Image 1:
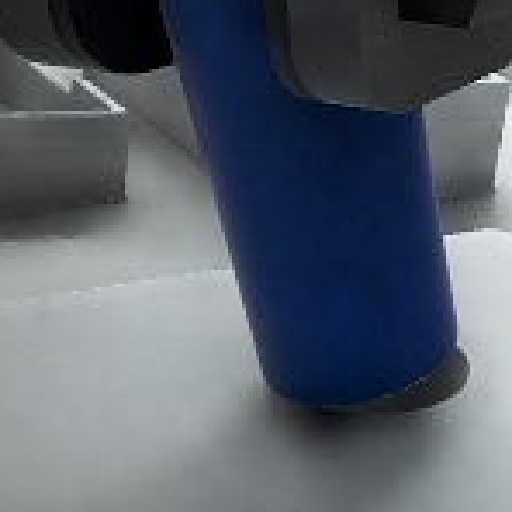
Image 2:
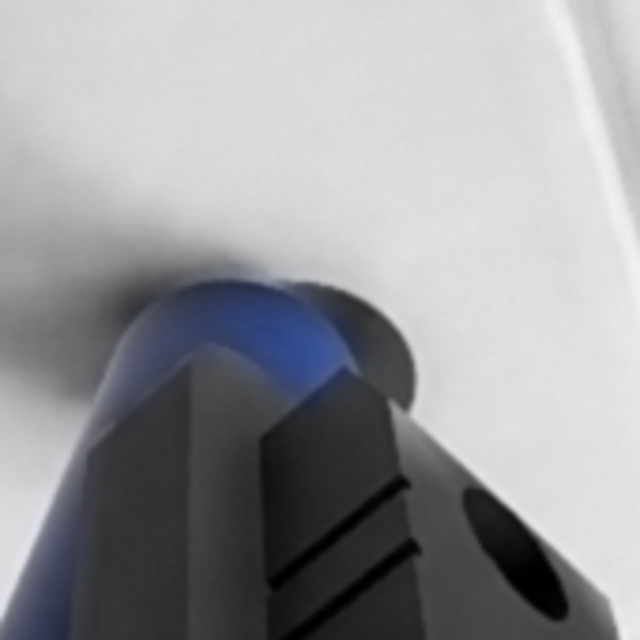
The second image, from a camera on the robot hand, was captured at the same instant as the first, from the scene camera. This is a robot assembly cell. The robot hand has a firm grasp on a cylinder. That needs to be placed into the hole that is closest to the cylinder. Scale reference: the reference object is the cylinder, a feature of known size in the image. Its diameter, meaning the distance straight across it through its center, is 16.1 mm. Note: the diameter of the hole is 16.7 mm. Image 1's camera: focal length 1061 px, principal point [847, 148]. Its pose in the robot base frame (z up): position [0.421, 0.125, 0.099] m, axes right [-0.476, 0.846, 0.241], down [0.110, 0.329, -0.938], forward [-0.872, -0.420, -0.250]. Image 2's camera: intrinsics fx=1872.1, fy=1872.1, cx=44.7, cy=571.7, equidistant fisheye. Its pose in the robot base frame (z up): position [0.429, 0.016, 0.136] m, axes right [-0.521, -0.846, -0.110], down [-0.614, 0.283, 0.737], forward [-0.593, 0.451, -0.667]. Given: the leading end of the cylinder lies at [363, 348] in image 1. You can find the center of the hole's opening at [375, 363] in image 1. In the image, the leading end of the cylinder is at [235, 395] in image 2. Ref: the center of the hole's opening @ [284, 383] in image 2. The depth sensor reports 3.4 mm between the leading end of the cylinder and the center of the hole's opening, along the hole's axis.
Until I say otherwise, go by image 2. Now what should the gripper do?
Tilt the cylinder's back end 5° to the right and 17° away from the viewer, pivoting on its leading end. Shift the cylinder 3 mm to the right and 2 mm away from the viewer. Then guide it straight in.
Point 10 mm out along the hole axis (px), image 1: [389, 266]
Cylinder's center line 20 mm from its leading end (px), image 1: [320, 150]
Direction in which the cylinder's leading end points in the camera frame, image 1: [-0.04, 0.88, 0.47]
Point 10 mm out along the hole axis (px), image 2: [281, 492]
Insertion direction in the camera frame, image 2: [0.11, -0.74, 0.67]
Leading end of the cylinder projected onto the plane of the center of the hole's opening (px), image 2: [237, 360]
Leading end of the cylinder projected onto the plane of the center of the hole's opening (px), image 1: [358, 382]
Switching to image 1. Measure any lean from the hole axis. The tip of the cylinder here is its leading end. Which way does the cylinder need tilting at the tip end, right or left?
Left
